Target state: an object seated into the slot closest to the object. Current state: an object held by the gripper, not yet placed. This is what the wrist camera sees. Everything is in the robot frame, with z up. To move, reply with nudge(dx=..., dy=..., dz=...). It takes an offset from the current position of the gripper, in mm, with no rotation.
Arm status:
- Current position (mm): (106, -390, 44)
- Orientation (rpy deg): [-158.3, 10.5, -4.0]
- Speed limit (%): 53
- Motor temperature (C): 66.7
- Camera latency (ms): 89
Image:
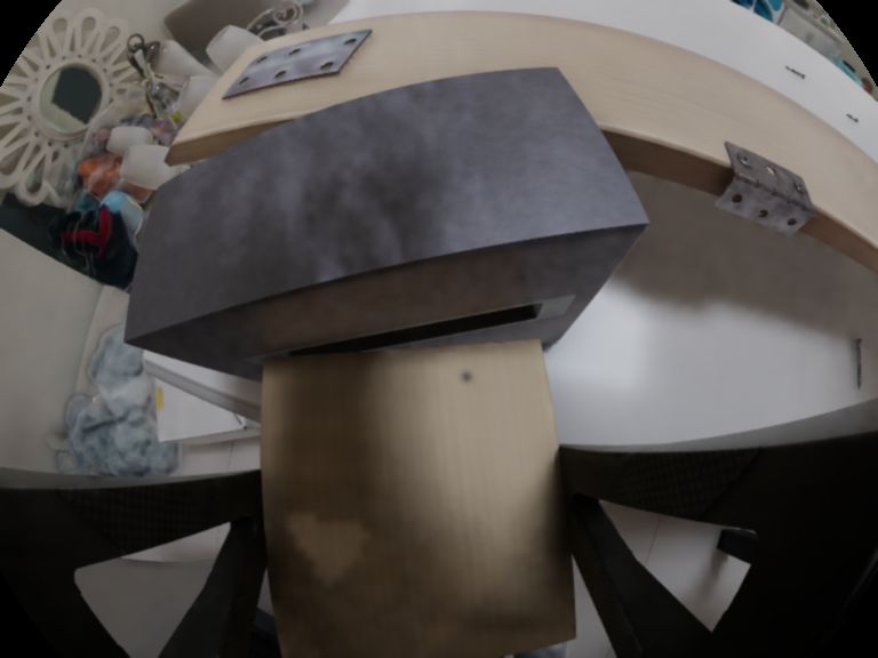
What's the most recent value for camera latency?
89 ms
